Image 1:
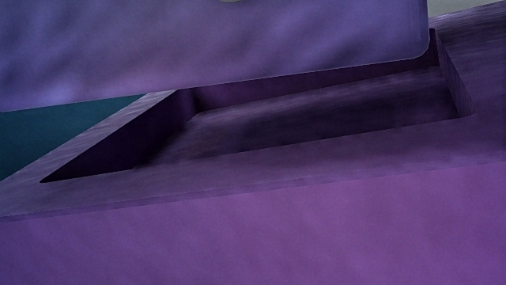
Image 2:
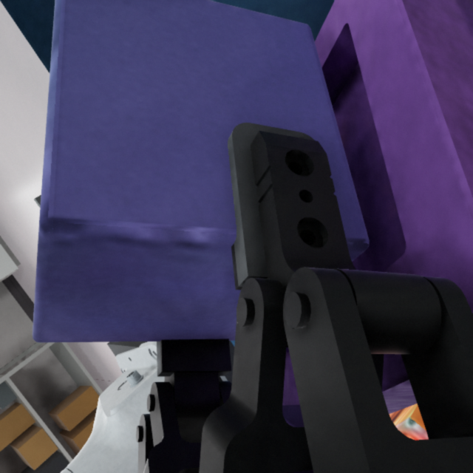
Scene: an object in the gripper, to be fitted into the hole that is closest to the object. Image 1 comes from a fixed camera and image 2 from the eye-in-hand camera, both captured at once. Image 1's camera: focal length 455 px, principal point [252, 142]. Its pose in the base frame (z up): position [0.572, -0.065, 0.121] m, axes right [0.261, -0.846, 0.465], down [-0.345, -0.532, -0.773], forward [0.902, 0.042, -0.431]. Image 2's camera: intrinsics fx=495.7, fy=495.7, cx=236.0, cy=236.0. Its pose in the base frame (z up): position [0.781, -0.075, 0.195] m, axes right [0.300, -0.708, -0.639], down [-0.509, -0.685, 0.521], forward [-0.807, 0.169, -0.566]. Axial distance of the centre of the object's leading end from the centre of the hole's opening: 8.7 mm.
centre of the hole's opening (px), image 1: [271, 91]
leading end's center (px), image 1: [244, 60]
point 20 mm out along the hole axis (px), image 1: [247, 2]
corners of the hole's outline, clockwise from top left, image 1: [34, 184], [189, 82], [433, 27], [480, 114]
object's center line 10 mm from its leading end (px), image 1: [236, 12]
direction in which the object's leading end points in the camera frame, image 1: [0.17, 0.95, 0.26]
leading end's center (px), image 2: [283, 194]
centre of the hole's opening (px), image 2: [314, 199]
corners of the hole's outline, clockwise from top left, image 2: [347, 19], [407, 250], [286, 354], [266, 172]
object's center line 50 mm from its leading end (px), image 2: [121, 177]
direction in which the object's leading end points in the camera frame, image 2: [0.93, 0.06, 0.37]
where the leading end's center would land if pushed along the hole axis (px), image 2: [308, 197]
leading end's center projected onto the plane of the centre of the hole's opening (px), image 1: [255, 98]
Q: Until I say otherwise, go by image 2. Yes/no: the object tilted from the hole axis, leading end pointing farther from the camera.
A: yes
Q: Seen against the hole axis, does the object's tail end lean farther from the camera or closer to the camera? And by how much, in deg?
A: closer, 6 degrees
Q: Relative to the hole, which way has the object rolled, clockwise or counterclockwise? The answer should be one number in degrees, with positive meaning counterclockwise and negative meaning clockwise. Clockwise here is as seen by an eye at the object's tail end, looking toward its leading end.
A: -1
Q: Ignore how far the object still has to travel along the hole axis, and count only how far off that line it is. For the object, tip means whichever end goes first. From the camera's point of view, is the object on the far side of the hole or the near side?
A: The far side
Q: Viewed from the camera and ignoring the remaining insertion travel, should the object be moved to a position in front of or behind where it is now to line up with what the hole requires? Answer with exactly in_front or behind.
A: in_front
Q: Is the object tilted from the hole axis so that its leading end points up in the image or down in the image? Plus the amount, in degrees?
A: up, 1 degree
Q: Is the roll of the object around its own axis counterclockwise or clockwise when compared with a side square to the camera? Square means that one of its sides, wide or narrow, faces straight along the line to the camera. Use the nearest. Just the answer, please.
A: counterclockwise
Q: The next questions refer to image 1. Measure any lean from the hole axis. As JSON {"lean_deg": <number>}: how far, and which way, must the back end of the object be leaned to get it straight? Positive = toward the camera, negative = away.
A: {"lean_deg": 3}
